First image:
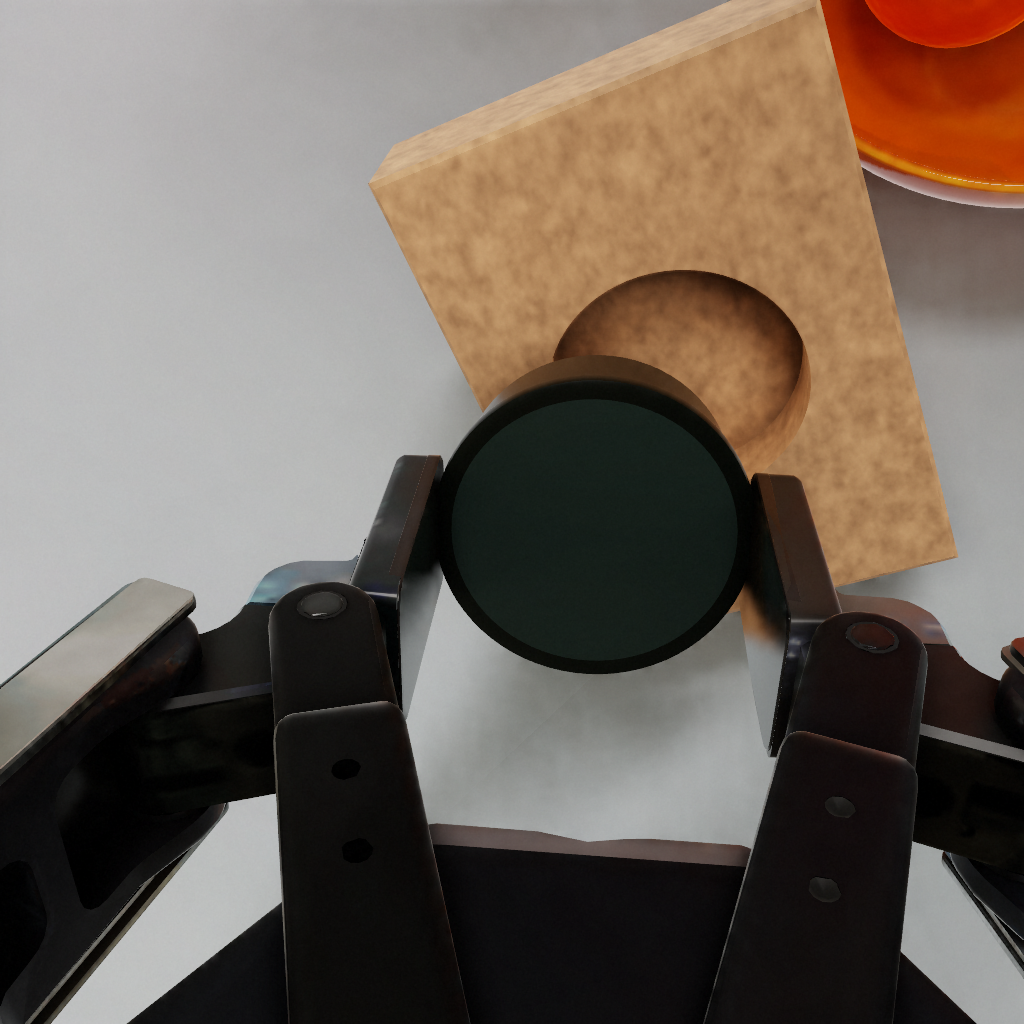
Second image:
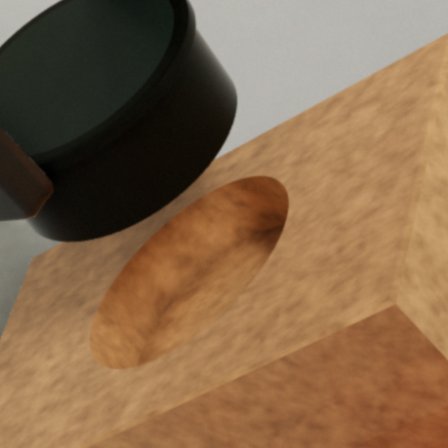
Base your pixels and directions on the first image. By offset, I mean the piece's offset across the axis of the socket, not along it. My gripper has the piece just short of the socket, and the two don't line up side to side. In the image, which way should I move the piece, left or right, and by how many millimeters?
Right, 13.1 mm

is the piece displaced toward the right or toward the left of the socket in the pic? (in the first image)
toward the left

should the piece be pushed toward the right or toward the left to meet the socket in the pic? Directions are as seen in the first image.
toward the right

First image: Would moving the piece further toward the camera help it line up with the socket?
Yes

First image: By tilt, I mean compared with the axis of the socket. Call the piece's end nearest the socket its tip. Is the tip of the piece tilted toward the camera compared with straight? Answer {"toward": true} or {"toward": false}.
{"toward": false}
